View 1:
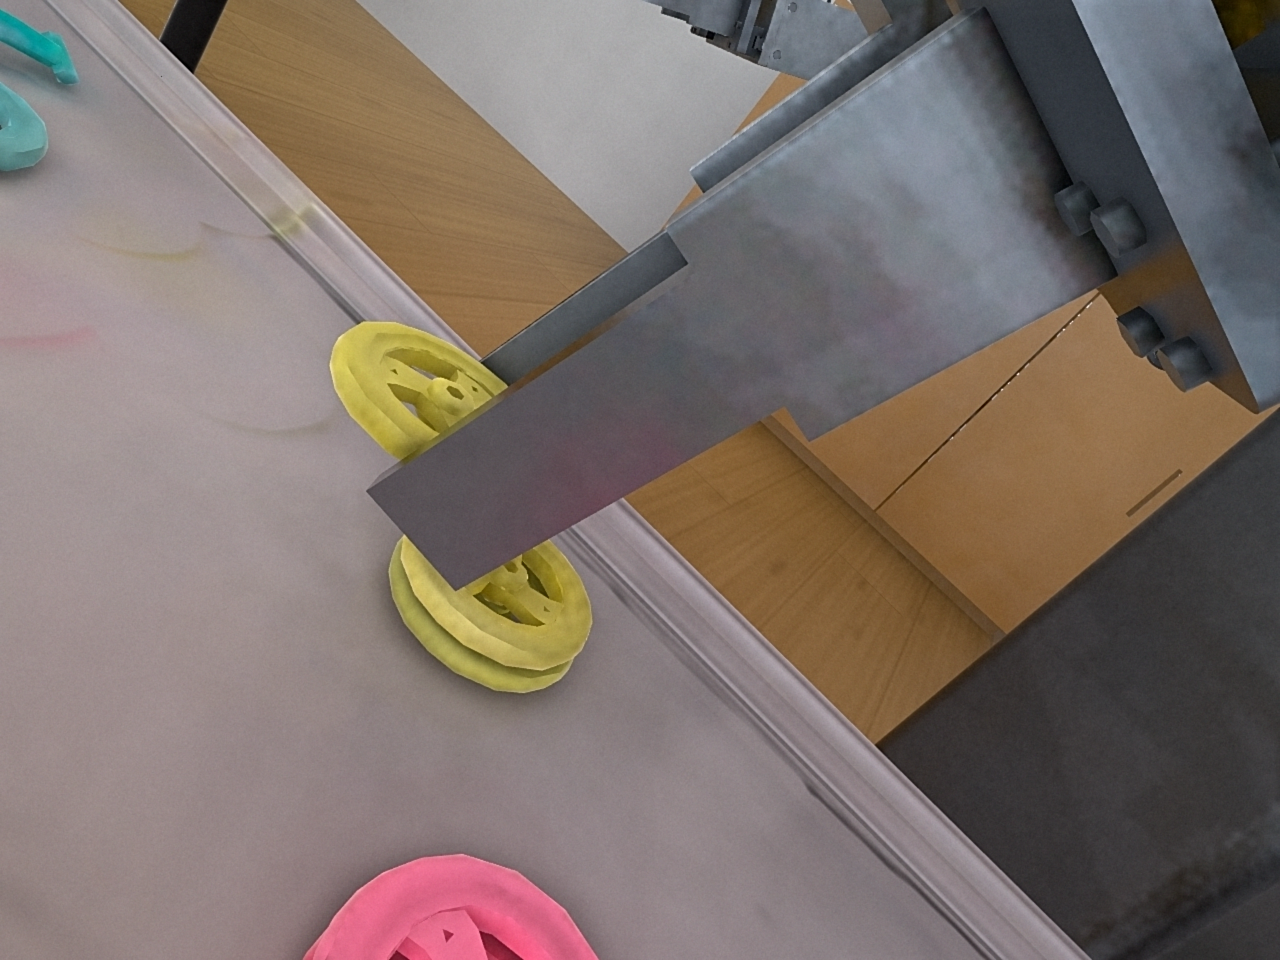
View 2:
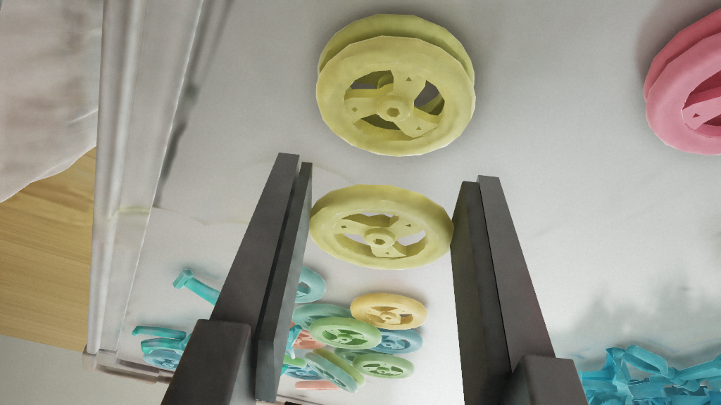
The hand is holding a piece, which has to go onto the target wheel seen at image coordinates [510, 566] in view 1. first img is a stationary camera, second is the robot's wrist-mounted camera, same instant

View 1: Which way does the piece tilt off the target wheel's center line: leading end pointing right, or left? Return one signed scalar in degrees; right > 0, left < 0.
-0.1

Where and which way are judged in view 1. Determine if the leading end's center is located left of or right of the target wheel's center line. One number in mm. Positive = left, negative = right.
+20.0

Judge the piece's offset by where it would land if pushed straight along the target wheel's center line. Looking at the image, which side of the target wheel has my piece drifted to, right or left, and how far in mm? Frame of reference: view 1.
Left, 20.0 mm
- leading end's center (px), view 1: (435, 420)
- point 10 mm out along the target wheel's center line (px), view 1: (550, 518)
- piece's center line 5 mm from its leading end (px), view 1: (455, 392)
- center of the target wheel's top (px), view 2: (393, 112)
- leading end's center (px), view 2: (381, 221)
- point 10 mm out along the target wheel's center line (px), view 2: (388, 153)
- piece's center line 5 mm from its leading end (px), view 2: (379, 241)
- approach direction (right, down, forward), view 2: [0.12, -0.84, 0.53]
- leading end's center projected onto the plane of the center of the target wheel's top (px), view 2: (387, 173)
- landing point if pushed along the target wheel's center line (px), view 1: (387, 487)
